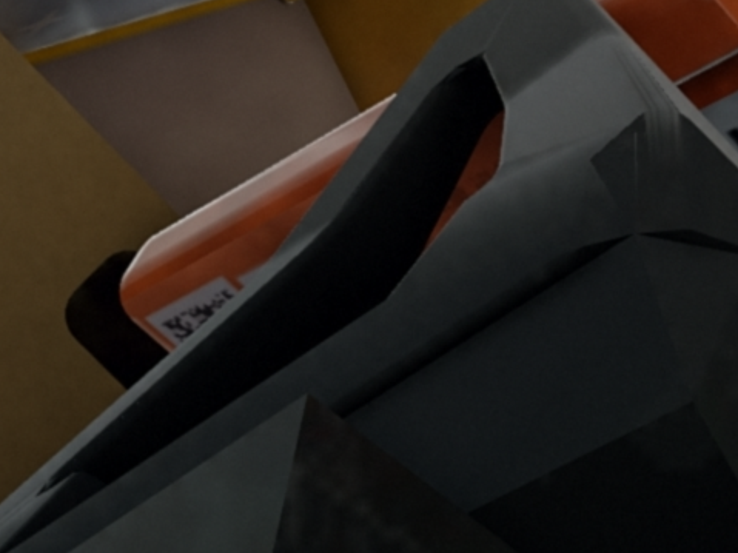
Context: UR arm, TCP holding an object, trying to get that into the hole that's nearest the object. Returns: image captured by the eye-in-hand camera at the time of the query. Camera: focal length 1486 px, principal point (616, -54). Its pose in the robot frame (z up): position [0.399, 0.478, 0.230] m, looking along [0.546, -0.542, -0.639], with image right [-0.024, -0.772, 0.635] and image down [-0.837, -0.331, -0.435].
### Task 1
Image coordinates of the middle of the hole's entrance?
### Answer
(170, 354)
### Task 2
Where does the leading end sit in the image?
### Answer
(210, 332)
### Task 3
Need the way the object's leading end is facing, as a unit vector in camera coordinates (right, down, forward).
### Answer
[-0.76, 0.45, 0.48]
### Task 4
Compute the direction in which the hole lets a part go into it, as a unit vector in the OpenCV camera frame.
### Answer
[-0.63, 0.44, 0.64]
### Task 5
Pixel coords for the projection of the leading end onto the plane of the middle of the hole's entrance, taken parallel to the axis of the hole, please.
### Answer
(192, 342)
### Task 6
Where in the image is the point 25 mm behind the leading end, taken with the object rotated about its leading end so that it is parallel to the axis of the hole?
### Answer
(321, 267)
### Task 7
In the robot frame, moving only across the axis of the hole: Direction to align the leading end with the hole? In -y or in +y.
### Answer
+y
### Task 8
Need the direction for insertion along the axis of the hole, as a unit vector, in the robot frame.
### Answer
[0.00, 0.00, -1.00]
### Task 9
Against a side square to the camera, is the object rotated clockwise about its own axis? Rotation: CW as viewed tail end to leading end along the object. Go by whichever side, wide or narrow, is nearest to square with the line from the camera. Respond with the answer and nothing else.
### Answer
no
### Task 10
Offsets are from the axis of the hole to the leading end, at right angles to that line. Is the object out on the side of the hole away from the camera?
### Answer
Yes
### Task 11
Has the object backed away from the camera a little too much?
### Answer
Yes
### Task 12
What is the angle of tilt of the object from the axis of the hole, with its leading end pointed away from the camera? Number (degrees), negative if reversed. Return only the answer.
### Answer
-12
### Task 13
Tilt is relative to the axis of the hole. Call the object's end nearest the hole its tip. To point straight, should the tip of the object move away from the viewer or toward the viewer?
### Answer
away
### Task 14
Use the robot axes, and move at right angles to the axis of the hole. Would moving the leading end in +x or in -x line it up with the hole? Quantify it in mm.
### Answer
1.9 mm -x
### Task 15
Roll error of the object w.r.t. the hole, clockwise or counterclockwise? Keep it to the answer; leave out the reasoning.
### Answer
counterclockwise
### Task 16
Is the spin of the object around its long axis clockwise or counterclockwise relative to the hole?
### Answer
counterclockwise
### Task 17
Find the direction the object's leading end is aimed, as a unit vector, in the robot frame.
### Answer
[-0.10, 0.18, -0.98]
